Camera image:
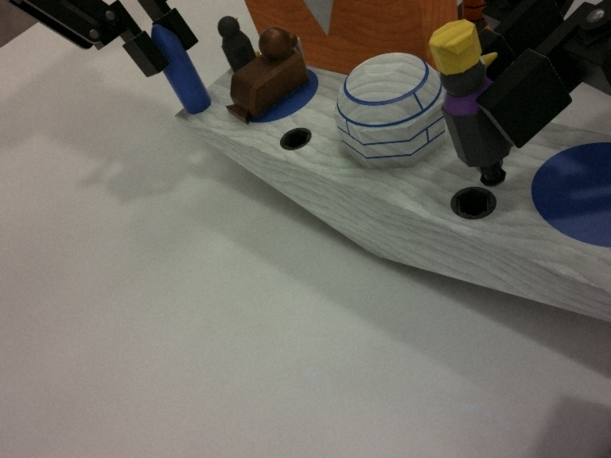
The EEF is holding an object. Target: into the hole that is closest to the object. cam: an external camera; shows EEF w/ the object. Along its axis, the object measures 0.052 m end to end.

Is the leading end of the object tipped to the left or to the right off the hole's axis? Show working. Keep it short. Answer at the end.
Leading end at (494, 181)
50 mm back along its center line: (452, 38)
If it were straight, that would be at (498, 29)
The difference has a component of 45.8 px to the left
At about 4.65 px/mm, that's 45.8 / 4.65 = 9.8 mm
Its top leans asin(9.8 / 50) = 11° that way, so its leading end points to the right
=> Right
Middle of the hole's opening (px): (473, 202)
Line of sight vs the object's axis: 45°
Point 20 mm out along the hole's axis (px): (471, 157)
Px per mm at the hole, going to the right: 3.3
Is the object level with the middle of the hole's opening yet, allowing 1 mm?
No
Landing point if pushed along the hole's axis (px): (494, 200)
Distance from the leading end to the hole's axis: 6.3 mm
